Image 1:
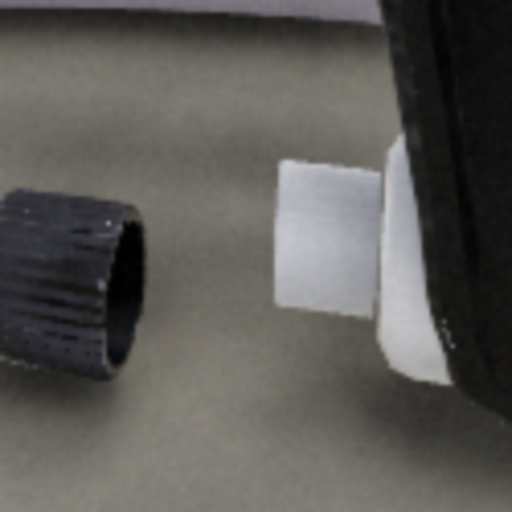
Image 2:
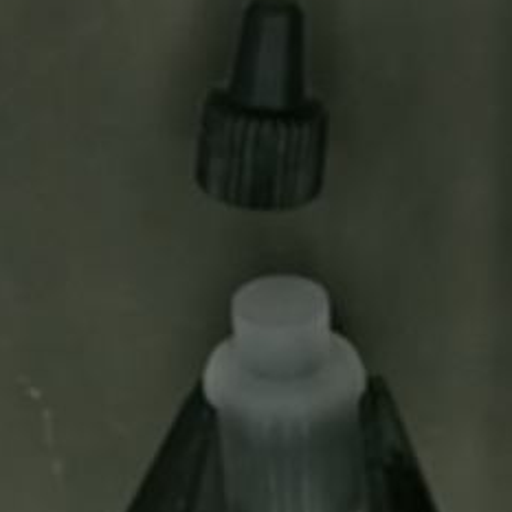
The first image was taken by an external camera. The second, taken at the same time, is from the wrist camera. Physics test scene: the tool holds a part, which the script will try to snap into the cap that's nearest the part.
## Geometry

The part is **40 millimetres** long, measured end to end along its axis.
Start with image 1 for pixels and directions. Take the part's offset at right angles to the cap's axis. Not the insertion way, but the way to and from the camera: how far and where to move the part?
1.0 mm farther from the camera
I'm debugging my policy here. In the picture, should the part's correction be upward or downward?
Downward
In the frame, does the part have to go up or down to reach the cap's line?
It has to go down in the frame.
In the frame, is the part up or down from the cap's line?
It's up from the line in the frame.
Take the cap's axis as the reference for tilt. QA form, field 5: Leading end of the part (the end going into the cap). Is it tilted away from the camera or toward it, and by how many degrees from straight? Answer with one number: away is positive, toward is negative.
-6°
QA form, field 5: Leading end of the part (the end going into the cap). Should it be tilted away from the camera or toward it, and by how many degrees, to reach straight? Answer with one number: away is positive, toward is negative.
6°
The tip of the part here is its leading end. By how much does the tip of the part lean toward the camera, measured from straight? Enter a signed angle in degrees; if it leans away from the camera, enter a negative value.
6°
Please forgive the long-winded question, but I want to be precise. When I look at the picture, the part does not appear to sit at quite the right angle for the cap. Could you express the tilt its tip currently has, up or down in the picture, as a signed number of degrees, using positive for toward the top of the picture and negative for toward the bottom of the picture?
-5°
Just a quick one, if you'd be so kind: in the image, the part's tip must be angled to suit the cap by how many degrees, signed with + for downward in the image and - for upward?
-5°
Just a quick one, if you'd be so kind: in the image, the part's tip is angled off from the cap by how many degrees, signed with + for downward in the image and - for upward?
+5°
